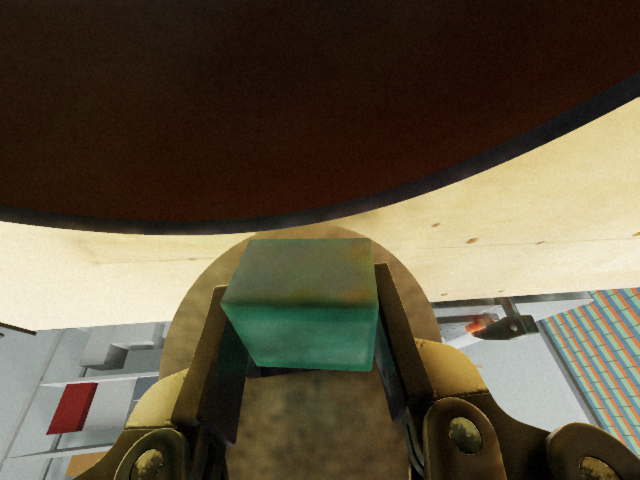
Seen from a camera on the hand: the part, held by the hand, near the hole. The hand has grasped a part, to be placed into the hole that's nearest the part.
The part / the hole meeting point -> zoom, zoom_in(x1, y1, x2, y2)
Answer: zoom_in(210, 180, 470, 440)
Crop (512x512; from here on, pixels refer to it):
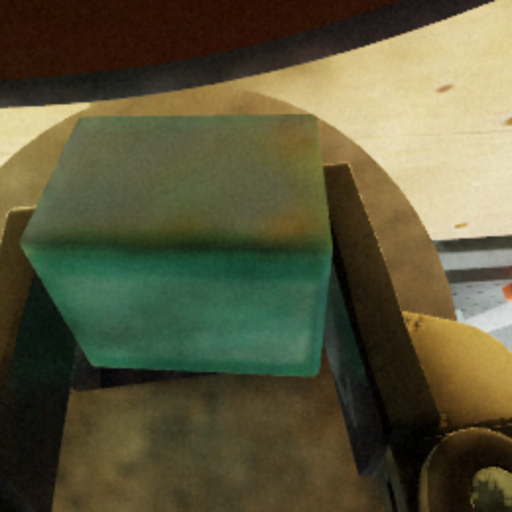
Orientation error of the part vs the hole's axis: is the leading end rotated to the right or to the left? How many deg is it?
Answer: 2 deg right
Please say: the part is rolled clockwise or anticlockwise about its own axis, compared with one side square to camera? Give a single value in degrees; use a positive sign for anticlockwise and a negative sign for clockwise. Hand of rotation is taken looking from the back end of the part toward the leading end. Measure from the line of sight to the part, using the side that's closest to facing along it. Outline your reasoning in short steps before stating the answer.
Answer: Across its leading end, its midline runs from [107, 301] to [314, 307]
Square to the camera, that would run from [104, 325] to [308, 283]
So it's rolled about 14° clockwise
Answer: -14
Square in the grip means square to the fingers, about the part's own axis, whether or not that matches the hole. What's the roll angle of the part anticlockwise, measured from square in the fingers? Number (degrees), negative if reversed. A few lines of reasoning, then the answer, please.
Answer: Across its leading end, its midline runs from [107, 301] to [314, 307]
Square in the fingers, that would run from [105, 315] to [311, 293]
So it's rolled about 9° clockwise
Answer: -9
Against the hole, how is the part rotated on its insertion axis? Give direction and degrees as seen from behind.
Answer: Clockwise 10°
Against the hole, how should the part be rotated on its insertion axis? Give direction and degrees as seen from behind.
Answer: Anticlockwise 10°
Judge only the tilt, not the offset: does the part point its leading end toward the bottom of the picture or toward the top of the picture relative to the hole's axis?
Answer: Down
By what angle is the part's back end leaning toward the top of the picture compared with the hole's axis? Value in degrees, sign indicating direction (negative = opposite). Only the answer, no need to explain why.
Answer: 17
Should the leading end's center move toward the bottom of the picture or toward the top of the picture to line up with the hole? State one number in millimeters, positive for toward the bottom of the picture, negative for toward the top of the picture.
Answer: -3.3
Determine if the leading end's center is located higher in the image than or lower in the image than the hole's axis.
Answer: Lower
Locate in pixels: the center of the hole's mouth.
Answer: [177, 299]
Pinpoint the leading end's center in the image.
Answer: [208, 304]
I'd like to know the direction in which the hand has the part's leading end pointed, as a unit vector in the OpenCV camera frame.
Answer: [0.08, 0.76, 0.64]
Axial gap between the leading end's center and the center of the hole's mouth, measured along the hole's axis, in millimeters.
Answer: Can't tell exactly when looking along the axis: probably 2 to 14 mm. A look from the side would settle it.
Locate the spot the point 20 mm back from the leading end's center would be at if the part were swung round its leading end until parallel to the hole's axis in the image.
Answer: [200, 275]
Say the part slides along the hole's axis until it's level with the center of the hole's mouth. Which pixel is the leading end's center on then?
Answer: [211, 315]
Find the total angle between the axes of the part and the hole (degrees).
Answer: 17
